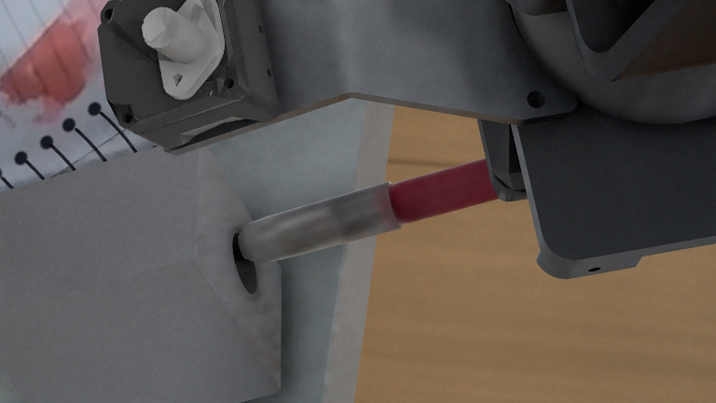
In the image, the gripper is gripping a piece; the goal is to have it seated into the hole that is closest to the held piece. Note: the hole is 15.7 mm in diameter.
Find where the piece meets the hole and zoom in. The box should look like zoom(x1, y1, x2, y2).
zoom(170, 150, 420, 400)
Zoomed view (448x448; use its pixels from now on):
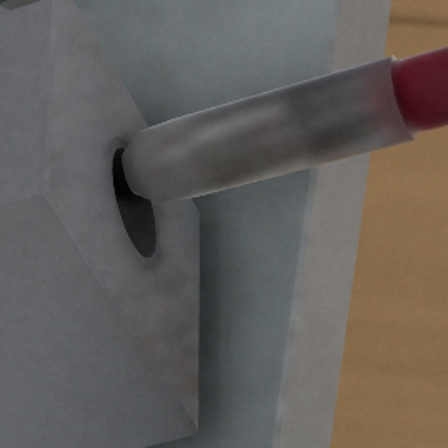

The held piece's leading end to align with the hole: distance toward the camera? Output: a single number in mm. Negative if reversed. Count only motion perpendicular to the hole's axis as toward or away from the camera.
-2

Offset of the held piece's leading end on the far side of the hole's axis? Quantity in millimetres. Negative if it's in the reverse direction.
-2

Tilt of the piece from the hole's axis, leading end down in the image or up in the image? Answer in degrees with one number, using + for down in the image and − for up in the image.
0
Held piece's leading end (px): (126, 173)
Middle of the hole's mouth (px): (134, 202)
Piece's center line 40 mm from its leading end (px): (399, 98)
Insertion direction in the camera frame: [-0.94, 0.26, 0.23]
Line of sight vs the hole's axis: 73 degrees
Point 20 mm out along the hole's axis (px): (268, 165)
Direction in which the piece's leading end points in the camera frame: [-0.94, 0.26, 0.23]
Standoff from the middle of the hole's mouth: 1 mm
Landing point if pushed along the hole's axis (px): (121, 175)
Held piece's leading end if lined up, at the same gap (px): (139, 201)
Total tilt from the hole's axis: 0 degrees
